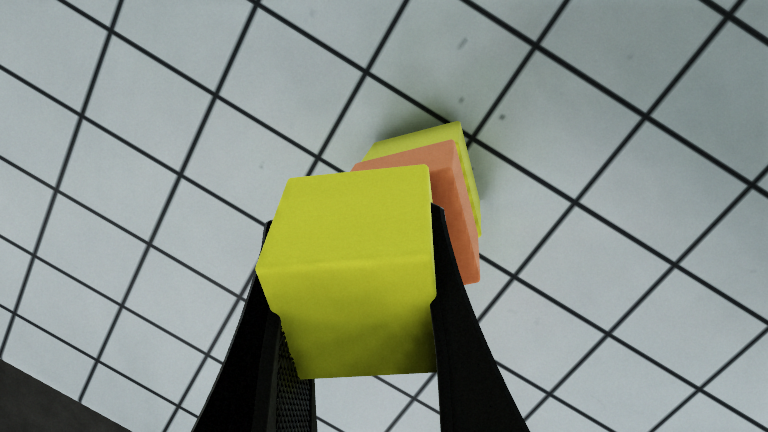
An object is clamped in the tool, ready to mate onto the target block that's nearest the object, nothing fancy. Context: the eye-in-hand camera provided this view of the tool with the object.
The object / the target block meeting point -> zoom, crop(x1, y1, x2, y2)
crop(180, 0, 610, 430)
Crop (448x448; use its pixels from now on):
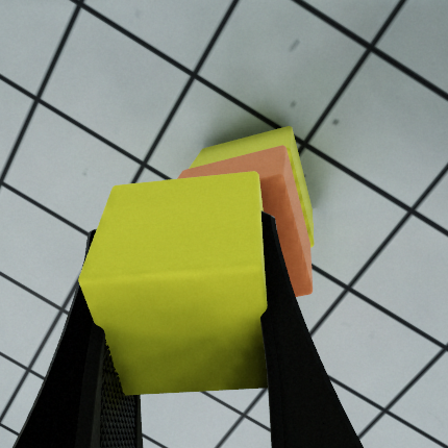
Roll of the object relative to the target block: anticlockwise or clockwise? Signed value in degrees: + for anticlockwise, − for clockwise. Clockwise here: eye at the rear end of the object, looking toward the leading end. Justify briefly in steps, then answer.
Across its leading end, its midline runs from [128, 242] to [265, 230]
Matched to the target block, that would run from [132, 251] to [263, 221]
So it's rolled about 10° clockwise
Answer: -10
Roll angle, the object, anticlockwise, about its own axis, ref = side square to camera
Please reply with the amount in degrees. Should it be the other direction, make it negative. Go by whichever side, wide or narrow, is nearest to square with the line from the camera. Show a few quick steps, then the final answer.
Across its leading end, its midline runs from [128, 242] to [265, 230]
Square to the camera, that would run from [126, 228] to [264, 245]
So it's rolled about 15° anticlockwise
Answer: 15
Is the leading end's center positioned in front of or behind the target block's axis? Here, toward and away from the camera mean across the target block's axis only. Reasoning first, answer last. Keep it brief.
Leading end at [196, 236], target block at [235, 250]
Gap along the axis ≈ 6.6 mm
Pushed straight on, it lands at [200, 226]
Its miss has a component of 10.5 px toward the viewer
Scale that way ≈ 3.48 px/mm
Offset = 10.5 / 3.48 = 3.0 mm
Answer: in front
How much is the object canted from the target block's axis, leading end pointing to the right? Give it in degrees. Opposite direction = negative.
-9
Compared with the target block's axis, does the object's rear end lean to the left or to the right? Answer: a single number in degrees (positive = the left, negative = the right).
-9
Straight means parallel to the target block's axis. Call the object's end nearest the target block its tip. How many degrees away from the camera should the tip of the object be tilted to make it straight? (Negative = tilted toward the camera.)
12°
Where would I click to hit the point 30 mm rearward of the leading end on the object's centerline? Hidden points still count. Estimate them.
[185, 324]
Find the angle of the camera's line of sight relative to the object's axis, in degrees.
37 degrees
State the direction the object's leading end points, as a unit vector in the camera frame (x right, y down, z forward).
[0.05, -0.59, 0.81]
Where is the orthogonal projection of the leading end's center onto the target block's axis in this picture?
[233, 261]
